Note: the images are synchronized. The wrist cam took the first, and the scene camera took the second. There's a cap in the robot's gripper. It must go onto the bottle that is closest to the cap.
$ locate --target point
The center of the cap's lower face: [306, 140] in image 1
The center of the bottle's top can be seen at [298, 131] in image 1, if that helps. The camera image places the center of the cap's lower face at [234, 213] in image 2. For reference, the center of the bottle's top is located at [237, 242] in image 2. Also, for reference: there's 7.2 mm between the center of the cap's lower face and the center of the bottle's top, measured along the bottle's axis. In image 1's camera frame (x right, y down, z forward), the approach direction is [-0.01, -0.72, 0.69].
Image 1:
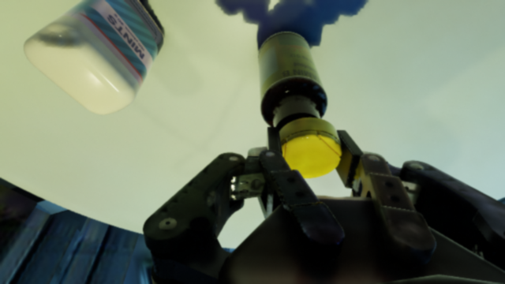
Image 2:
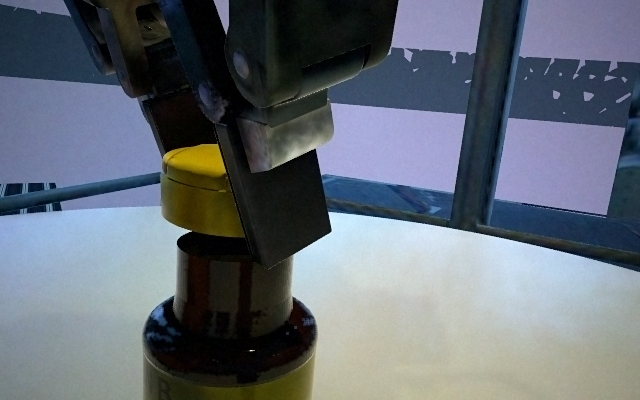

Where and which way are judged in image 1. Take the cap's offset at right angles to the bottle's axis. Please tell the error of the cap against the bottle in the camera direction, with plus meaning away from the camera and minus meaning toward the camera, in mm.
+3 mm
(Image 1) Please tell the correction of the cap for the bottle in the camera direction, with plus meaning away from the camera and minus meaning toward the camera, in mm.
-3 mm
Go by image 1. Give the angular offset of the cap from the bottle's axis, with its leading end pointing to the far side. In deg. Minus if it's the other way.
1
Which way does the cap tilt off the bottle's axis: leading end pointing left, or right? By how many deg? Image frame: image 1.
3° right
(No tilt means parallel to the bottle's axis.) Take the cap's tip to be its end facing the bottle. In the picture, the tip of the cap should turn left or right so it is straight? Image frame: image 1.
left
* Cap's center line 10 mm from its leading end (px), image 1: [308, 151]
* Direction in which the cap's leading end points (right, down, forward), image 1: [0.05, -0.72, 0.69]
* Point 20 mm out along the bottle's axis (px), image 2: [240, 171]
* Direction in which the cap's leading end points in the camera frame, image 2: [-0.12, 0.96, 0.26]
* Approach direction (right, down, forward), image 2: [-0.08, 0.97, 0.21]
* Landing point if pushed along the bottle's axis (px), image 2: [233, 237]
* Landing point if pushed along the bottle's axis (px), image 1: [304, 132]
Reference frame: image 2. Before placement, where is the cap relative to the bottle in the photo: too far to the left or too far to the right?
It's too far to the left.
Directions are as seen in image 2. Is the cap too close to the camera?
No.
